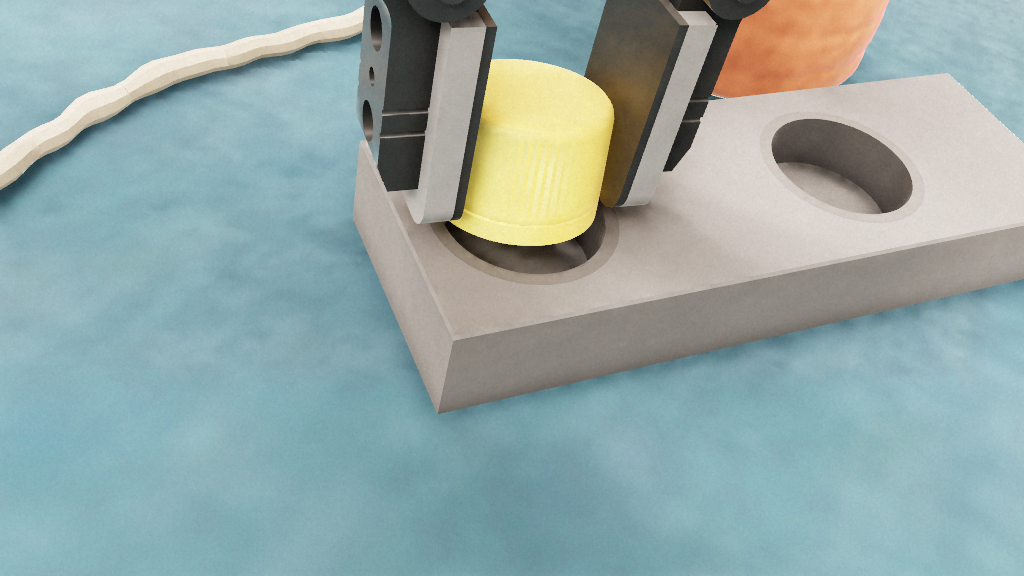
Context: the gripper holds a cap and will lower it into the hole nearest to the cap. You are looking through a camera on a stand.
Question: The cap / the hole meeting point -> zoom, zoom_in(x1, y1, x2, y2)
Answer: zoom_in(350, 80, 660, 390)
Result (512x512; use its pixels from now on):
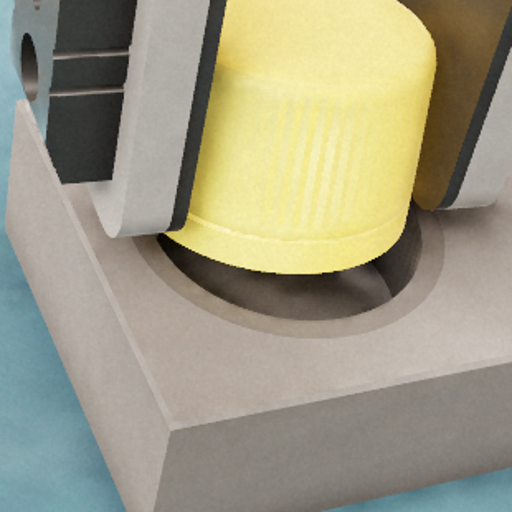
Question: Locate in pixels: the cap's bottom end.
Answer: [270, 195]
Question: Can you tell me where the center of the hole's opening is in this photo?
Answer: [286, 219]
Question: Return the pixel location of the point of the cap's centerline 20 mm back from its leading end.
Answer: [298, 24]
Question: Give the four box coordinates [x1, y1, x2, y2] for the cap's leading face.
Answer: [134, 126, 405, 273]
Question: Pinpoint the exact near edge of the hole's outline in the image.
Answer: [263, 314]
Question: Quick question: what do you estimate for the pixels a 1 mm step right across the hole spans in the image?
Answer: 9.3
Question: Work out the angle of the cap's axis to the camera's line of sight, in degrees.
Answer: 59 degrees
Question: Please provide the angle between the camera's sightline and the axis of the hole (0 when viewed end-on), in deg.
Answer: 49 degrees
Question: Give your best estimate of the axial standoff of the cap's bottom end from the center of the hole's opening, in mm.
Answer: 3 mm
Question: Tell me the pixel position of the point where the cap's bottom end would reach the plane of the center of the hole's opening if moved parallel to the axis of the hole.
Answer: [264, 219]
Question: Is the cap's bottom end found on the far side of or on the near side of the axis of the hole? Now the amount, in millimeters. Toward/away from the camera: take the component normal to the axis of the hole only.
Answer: Near side, 1 mm
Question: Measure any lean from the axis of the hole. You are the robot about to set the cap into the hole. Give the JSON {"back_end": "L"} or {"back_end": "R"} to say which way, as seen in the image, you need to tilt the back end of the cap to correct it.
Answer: {"back_end": "R"}
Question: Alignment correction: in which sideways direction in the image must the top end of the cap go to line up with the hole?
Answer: Right
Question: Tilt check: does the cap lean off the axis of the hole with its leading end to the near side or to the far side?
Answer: Near side
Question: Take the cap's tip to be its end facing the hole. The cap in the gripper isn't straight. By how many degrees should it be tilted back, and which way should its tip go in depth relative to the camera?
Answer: 9°, tip away from the camera
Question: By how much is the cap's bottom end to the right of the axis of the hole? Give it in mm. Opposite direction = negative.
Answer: -2
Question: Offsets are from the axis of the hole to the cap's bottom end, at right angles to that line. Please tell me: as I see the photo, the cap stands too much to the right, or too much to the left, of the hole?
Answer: Too much to the left
